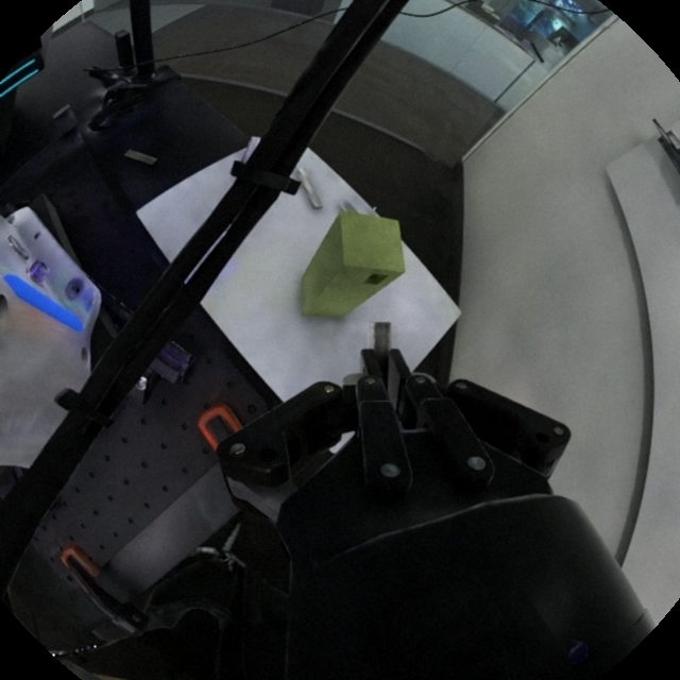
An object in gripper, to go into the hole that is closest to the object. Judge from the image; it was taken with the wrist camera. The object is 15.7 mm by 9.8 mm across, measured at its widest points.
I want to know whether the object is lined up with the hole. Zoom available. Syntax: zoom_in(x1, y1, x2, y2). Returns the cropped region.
zoom_in(310, 240, 440, 370)
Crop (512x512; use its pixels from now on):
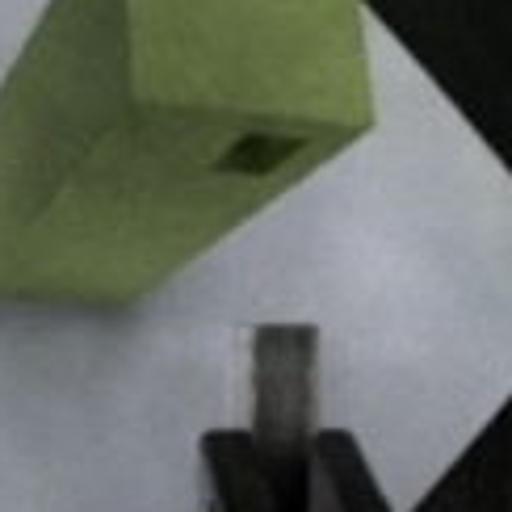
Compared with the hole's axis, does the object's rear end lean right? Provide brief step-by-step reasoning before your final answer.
Leading end at [271, 323]
20 mm back along its center line: [270, 459]
If it were straight, that would be at [281, 458]
The difference has a component of 11.1 px left
At about 6.82 px/mm, that's 11.1 / 6.82 = 1.6 mm
Its rear end leans asin(1.6 / 20) = 5° that way, so its leading end points right
So: no
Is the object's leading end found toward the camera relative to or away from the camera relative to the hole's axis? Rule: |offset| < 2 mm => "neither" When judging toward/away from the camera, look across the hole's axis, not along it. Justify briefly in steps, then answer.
Leading end at [271, 323], hole at [257, 155]
Gap along the axis ≈ 26.5 mm
Pushed straight in, it lands at [257, 155]
Its miss has a component of 0.2 px away from the camera
Scale that way ≈ 2.32 px/mm
Offset = 0.2 / 2.32 = 0.1 mm
So: neither
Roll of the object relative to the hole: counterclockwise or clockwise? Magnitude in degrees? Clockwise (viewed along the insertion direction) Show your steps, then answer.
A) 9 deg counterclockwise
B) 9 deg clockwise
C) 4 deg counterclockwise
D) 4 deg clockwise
Across its leading end, its midline runs from [239, 323] to [302, 324]
Matched to the hole, that would run from [241, 323] to [300, 324]
So it's rolled about 9° counterclockwise
So: A
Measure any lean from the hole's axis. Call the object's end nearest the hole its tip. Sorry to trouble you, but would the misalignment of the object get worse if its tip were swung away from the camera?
No
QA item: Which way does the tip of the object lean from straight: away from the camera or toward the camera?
The tip leans 10° toward the camera.
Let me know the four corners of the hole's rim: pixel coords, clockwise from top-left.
[204, 171], [248, 132], [313, 139], [265, 176]
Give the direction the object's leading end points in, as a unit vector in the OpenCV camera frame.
[0.01, -1.00, -0.02]
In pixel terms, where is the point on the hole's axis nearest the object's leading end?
[271, 323]
